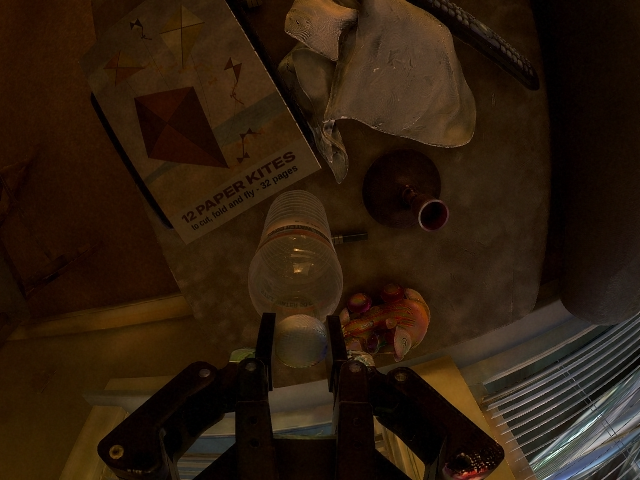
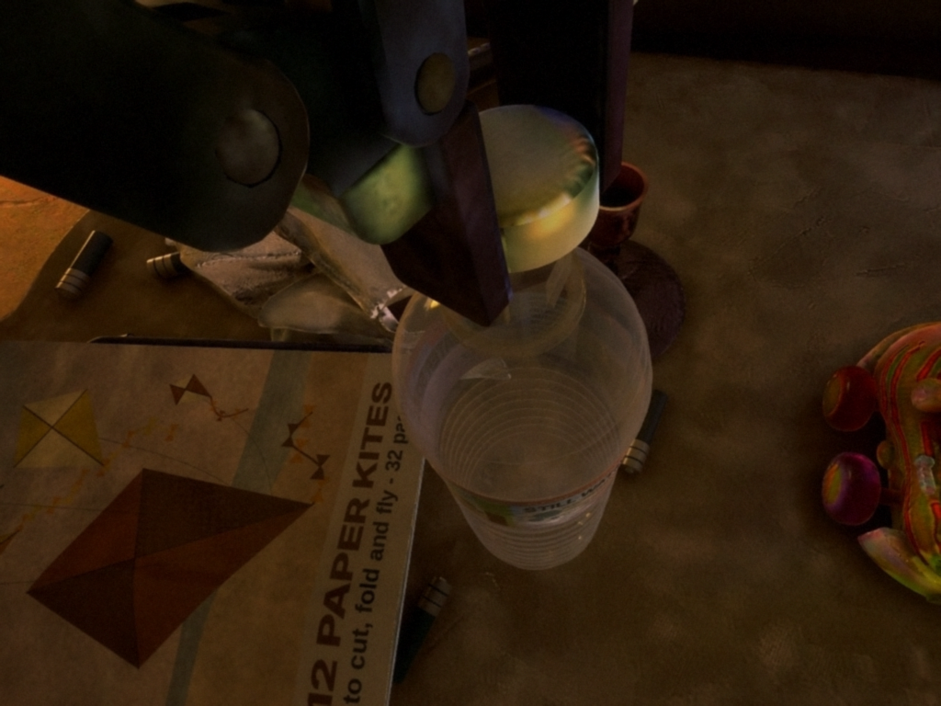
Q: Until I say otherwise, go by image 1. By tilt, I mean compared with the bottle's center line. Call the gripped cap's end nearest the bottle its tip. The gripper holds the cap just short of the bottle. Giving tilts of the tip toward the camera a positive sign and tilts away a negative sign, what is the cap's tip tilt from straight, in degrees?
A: -4°

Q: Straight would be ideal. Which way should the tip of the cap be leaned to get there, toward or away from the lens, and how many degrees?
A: Toward the lens, 4°

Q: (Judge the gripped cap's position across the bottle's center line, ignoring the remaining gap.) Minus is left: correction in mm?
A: -3.1 mm

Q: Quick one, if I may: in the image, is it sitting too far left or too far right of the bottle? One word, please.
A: right

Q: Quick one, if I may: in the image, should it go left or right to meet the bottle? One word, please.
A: left
